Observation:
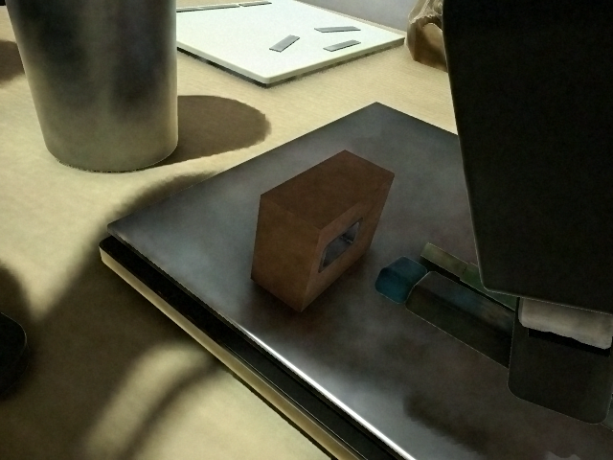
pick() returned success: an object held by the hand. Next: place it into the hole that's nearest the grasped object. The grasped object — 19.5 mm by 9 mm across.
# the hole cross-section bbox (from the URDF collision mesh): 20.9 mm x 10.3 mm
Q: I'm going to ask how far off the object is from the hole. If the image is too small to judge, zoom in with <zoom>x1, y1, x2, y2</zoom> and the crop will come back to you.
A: <zoom>230, 80, 570, 420</zoom>
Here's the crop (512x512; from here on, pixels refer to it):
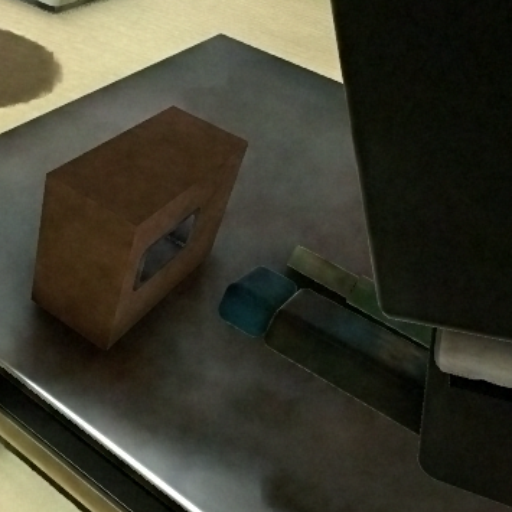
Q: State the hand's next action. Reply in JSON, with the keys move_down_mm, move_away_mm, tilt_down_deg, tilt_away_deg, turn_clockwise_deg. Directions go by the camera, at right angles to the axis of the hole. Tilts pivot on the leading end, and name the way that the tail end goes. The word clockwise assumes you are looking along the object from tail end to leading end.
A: {"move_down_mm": 0.1, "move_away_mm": -0.2, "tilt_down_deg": 1, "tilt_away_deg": 2, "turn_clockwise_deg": -16}
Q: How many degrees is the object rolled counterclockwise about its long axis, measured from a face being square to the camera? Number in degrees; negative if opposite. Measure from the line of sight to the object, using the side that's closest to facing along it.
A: 24
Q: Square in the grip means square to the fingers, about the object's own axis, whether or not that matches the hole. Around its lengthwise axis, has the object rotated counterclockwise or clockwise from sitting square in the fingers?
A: clockwise
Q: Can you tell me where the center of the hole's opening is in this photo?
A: [168, 247]
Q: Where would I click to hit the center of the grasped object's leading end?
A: [235, 287]
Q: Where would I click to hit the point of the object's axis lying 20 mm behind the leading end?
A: [321, 334]
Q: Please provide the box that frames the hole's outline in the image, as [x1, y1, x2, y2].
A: [138, 211, 196, 286]
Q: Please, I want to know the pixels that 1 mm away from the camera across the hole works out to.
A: 1.3
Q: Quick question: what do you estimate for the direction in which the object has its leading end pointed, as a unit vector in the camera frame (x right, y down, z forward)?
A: [-0.79, -0.45, 0.41]
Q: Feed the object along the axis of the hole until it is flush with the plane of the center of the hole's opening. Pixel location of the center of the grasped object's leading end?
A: [168, 247]
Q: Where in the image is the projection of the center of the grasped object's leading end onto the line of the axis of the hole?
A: [235, 287]
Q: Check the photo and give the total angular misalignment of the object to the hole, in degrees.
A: 2
